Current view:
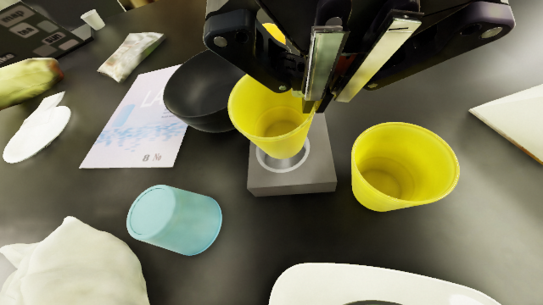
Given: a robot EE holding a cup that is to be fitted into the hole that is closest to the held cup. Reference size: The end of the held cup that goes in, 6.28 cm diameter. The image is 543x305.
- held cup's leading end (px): (282, 139)
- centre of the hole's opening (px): (282, 147)
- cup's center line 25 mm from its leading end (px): (280, 129)
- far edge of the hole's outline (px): (276, 129)
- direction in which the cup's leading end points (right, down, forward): [0.18, 0.35, 0.92]
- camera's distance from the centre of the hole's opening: 24.3 cm
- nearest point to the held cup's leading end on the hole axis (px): (280, 141)
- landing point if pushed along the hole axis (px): (284, 144)
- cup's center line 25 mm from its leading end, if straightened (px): (279, 127)
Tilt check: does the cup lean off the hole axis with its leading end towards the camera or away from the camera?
away
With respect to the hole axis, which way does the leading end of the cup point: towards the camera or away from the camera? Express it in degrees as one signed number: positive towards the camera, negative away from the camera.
-9
